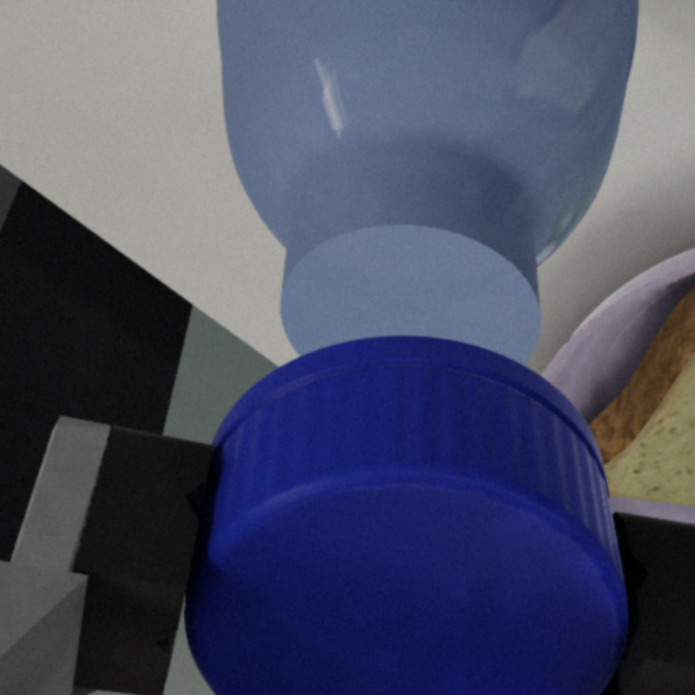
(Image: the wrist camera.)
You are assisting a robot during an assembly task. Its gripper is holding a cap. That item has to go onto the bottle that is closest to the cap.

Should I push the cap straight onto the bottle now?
Not yet. Tilt the cap's back end 2° left and 12° away from the camera, pivoting on its leading end. Shift the cap 13.6 mm away from the camera. Then guide it straight on.
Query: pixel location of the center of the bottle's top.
[409, 321]
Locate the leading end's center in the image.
[403, 493]
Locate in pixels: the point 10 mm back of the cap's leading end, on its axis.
[404, 570]
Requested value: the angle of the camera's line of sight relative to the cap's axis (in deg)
44
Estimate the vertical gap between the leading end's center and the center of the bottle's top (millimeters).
35.4
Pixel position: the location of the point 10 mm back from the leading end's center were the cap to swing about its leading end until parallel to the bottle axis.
[399, 583]
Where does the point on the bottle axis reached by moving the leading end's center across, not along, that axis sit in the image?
[397, 566]
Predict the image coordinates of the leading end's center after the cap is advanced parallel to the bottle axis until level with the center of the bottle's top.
[415, 247]
